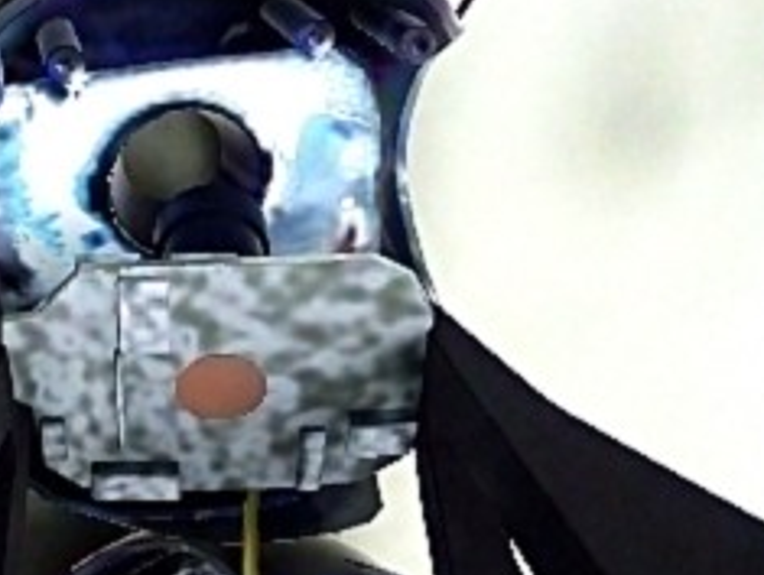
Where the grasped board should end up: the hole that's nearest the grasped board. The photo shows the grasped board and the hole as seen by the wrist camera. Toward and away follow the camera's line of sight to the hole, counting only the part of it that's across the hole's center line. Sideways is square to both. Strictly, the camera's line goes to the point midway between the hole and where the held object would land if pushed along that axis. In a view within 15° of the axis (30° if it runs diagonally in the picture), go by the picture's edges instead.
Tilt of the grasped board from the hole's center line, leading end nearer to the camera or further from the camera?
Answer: nearer
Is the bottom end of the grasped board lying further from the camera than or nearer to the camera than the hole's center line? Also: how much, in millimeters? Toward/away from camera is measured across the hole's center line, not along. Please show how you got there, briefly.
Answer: Leading end at (211, 228), hole at (189, 186)
Gap along the axis ≈ 4.4 mm
Pushed straight in, it lands at (204, 216)
Its miss has a component of 33.7 px further from the camera
Scale that way ≈ 6.08 px/mm
Offset = 33.7 / 6.08 = 5.5 mm
So: 5.5 mm further
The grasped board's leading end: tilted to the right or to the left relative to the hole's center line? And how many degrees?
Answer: 14 deg right
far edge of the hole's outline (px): (223, 249)
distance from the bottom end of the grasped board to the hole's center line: 5.5 mm
